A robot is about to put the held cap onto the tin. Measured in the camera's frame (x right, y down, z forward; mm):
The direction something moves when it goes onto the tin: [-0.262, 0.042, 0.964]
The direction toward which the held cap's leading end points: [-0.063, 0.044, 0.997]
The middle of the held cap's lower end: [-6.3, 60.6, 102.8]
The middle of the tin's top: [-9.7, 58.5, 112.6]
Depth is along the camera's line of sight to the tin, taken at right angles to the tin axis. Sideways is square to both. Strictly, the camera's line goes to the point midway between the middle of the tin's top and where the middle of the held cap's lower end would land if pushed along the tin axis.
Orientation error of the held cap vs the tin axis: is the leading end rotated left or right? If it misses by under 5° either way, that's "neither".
Right
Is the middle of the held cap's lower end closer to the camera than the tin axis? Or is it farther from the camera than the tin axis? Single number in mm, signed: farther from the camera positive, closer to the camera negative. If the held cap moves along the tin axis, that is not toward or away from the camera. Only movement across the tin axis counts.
3
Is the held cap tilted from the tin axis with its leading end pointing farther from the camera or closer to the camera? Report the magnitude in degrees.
Farther, 4°
